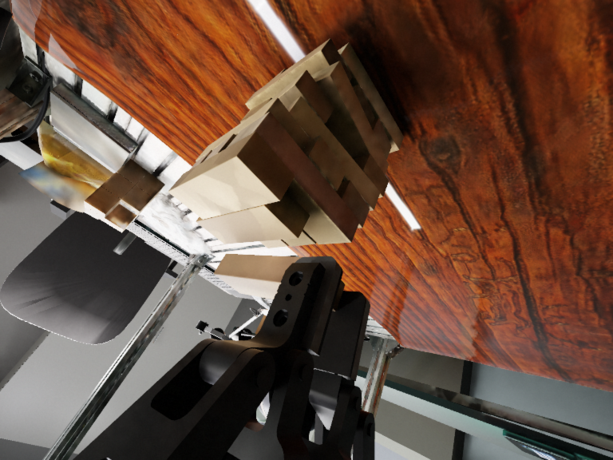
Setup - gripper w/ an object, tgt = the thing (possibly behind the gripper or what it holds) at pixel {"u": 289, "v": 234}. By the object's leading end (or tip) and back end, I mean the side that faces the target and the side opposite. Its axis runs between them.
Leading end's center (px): [279, 267]
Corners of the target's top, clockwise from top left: [262, 222], [291, 219], [316, 246], [288, 246]
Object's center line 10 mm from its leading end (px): [271, 282]
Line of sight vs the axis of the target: 64.4 degrees
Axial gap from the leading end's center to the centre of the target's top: 23 mm
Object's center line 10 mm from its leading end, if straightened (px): [271, 282]
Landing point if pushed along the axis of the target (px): [296, 235]
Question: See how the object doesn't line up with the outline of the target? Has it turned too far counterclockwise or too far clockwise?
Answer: clockwise
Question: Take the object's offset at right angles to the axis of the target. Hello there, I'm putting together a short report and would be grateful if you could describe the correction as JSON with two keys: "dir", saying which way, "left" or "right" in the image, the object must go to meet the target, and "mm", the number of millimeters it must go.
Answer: {"dir": "left", "mm": 4}
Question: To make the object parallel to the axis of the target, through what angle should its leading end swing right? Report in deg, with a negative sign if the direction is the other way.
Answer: 1.1
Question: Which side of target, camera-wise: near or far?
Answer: Near.
